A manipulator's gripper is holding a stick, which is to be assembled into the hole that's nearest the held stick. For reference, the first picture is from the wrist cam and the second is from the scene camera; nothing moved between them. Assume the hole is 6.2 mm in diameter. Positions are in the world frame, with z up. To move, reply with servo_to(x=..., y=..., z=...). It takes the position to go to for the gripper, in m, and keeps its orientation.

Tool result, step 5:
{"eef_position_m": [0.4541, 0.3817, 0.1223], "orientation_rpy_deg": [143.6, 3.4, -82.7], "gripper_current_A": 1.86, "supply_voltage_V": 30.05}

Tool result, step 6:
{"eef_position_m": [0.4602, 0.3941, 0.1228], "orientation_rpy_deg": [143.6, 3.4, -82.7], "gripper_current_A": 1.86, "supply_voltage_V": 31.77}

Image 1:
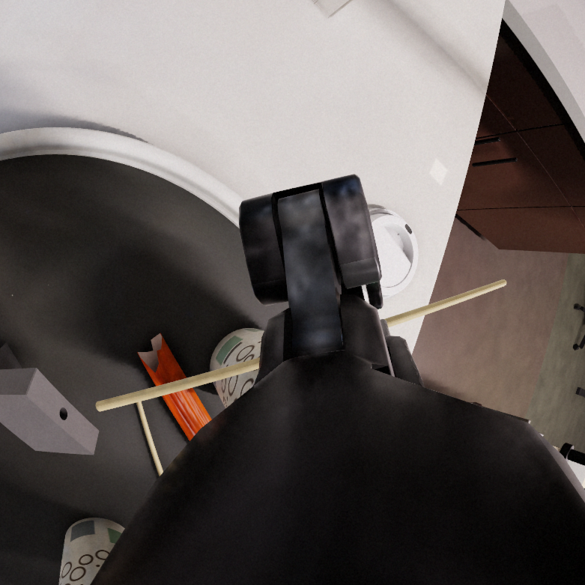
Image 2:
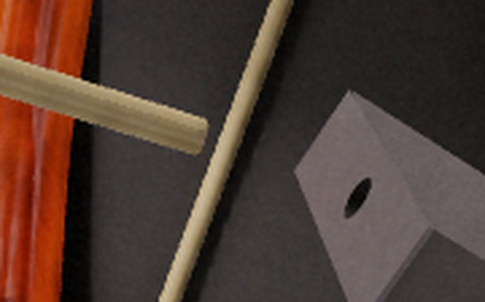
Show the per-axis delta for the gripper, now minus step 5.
[0.0061, 0.0124, 0.0005]
